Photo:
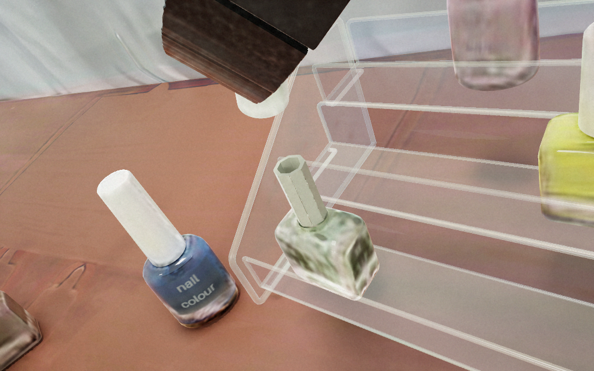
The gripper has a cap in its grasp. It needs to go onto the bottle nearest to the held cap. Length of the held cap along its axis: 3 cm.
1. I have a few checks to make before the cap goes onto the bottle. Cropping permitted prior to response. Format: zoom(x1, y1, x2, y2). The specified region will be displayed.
zoom(220, 50, 400, 230)
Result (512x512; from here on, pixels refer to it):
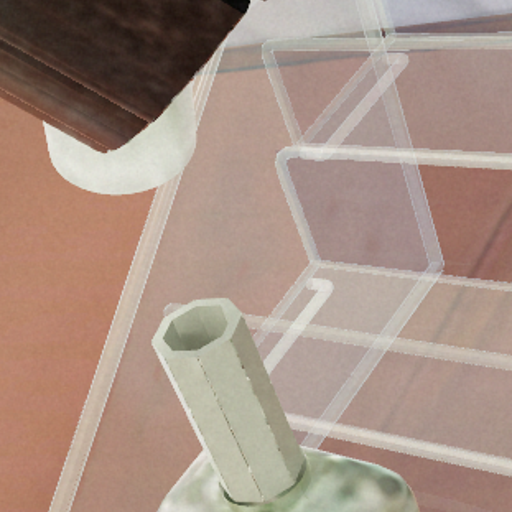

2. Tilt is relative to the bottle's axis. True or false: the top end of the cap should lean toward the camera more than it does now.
False

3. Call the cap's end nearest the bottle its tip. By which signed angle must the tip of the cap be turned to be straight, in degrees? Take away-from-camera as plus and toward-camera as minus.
-18°

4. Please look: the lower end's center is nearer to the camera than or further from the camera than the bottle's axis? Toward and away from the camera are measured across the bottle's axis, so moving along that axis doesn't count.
Nearer

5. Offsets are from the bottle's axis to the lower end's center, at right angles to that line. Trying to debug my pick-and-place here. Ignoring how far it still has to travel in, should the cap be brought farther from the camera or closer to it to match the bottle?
Farther

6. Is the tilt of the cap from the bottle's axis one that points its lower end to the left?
Yes

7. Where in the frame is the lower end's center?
[122, 141]

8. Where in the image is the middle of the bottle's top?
[196, 327]

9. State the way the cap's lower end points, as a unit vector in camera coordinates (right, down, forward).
[0.04, 0.59, 0.80]

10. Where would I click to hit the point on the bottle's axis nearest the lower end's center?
[103, 124]

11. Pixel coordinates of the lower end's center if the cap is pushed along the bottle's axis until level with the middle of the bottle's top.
[215, 348]
